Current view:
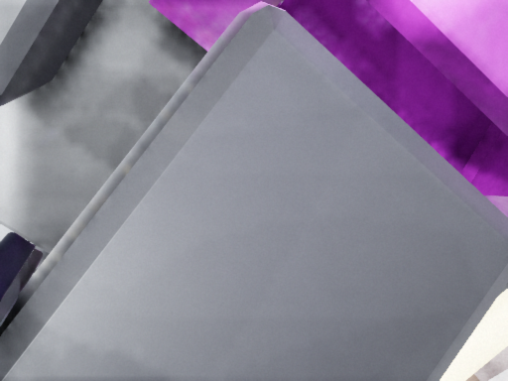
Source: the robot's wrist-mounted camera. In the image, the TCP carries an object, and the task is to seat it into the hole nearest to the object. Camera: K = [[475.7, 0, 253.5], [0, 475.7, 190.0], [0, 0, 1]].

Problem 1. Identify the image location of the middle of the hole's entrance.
[403, 106]

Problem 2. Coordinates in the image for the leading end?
[373, 127]

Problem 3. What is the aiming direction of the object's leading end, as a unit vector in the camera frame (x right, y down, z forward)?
[0.60, -0.80, 0.07]

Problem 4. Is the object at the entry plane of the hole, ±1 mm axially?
No

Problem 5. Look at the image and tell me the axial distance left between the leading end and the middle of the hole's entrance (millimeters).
10.6 mm

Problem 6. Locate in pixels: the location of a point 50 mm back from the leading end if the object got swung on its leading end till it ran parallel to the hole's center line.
[223, 354]

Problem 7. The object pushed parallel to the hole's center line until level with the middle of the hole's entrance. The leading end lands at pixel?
[401, 83]

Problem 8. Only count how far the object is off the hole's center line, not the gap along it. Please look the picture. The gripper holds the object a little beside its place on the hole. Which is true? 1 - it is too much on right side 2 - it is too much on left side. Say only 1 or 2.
2

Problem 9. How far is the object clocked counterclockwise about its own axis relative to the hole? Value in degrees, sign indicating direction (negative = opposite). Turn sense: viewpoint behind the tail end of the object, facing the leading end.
0.6

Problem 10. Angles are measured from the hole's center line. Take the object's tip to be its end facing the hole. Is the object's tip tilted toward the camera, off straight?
Yes.

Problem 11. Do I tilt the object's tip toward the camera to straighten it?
No.

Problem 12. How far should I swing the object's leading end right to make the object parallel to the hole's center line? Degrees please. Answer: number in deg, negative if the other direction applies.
-3.1

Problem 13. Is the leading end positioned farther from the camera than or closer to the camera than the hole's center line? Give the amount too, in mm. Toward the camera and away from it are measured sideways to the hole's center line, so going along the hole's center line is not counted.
Closer, 7.9 mm
